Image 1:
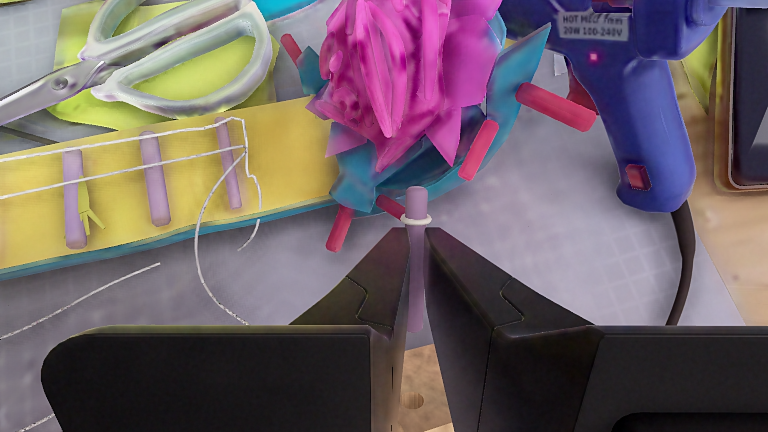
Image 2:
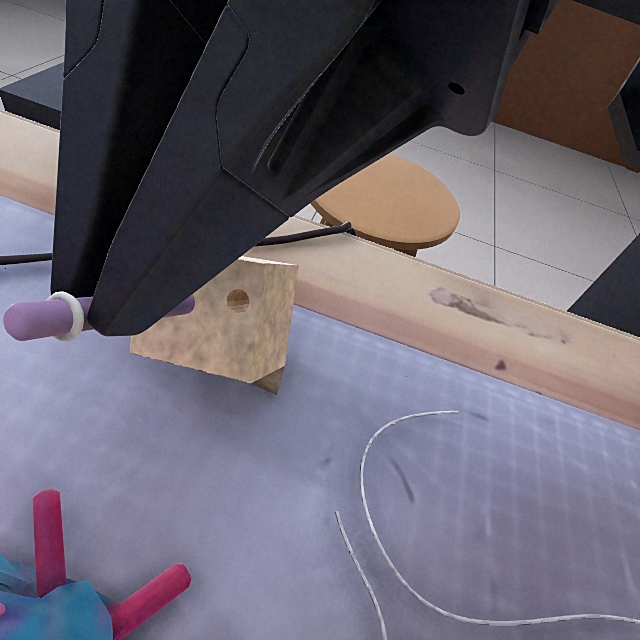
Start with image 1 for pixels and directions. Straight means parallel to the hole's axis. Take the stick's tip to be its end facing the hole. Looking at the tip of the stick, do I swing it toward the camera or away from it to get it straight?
Away

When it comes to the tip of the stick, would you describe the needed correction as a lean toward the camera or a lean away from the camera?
Away

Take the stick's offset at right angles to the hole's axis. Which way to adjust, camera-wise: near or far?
Far.
